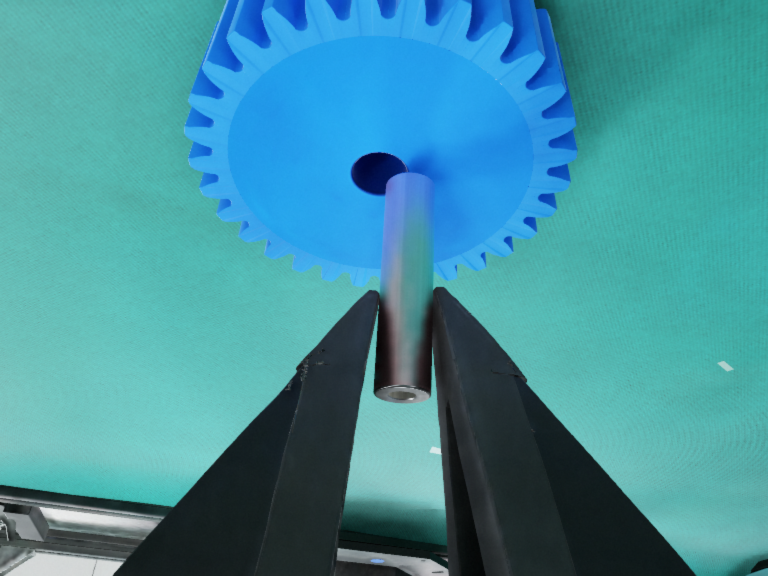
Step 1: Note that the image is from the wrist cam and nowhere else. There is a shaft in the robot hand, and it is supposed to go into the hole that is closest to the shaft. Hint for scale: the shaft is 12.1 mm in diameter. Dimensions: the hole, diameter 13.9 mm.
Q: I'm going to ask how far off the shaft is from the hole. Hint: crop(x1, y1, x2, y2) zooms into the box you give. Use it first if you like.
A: crop(300, 120, 580, 400)
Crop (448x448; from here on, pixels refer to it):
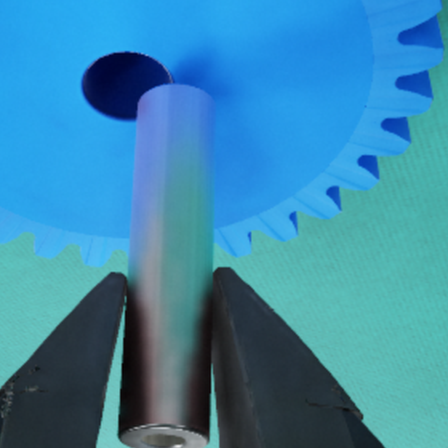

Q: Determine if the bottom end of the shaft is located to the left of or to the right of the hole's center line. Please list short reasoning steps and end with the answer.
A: Leading end at [176, 105], hole at [127, 88]
Gap along the axis ≈ 5.7 mm
Pushed straight in, it lands at [177, 80]
Its miss has a component of 49.3 px right
Scale that way ≈ 6.31 px/mm
Offset = 49.3 / 6.31 = 7.8 mm
Answer: Right

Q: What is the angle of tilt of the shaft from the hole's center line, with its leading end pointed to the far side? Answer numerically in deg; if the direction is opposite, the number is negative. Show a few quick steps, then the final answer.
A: If it were straight, the shaft would be seen about 44° from end-on
It's seen about 54° from end-on
Its back end leans 54 - 44 = 10° to the far side, so its leading end points to the near side
Answer: -10

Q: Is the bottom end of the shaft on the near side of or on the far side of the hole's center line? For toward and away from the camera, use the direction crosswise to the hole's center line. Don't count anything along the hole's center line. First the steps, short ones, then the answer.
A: Leading end at [176, 105], hole at [127, 88]
Gap along the axis ≈ 5.7 mm
Pushed straight in, it lands at [177, 80]
Its miss has a component of 9.4 px to the near side
Scale that way ≈ 4.73 px/mm
Offset = 9.4 / 4.73 = 2.0 mm
Answer: Near side

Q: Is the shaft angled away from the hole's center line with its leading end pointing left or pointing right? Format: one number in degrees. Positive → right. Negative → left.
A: 1
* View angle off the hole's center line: 43°
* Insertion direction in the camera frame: [0.04, -0.80, 0.60]
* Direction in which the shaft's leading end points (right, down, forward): [0.05, -0.89, 0.45]
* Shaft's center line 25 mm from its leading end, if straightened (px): [174, 231]
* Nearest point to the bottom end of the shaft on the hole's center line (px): [126, 113]
